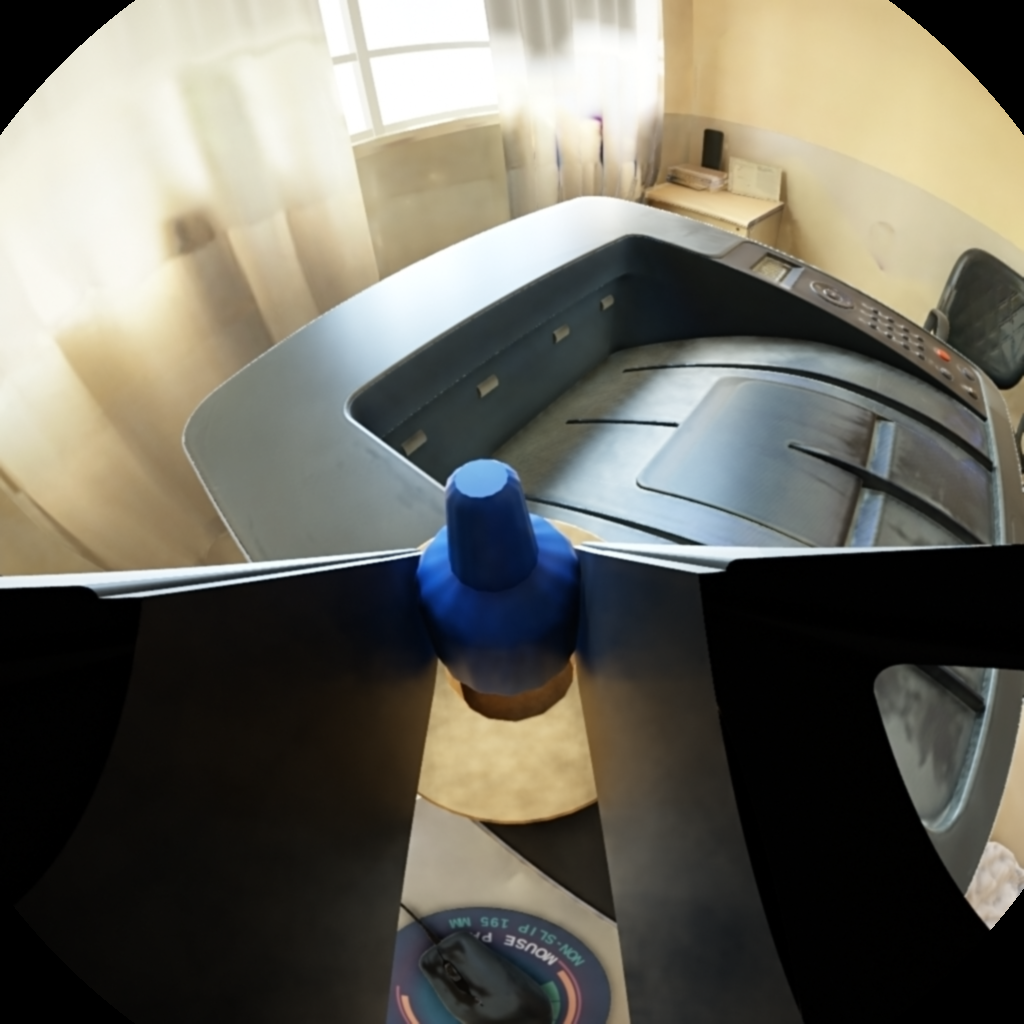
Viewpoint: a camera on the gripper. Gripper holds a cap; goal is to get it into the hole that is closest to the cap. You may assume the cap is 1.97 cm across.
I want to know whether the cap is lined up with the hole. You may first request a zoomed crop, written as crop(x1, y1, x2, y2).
crop(290, 420, 750, 880)
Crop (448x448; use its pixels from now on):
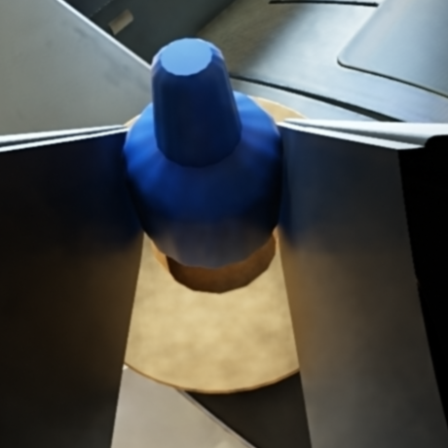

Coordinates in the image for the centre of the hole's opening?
[214, 228]

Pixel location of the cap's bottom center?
[209, 199]

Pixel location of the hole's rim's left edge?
[149, 243]

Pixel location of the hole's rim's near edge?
[231, 291]

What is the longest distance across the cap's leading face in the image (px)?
143 px

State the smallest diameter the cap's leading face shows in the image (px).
127 px

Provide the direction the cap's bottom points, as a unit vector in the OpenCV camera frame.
[0.06, 0.65, 0.76]

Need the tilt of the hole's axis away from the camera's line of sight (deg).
17°

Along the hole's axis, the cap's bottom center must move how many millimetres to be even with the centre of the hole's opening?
22 mm

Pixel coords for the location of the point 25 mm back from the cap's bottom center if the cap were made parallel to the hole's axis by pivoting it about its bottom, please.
[186, 101]

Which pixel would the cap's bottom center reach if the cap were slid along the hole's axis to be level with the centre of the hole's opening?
[219, 239]

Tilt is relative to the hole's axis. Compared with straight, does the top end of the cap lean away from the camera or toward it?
away

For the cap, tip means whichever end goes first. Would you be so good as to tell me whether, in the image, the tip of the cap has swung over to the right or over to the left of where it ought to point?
It has swung 2° over to the left.

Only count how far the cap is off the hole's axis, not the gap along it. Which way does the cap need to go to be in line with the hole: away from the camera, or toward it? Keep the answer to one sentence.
It needs to go away from the camera.

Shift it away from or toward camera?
Away
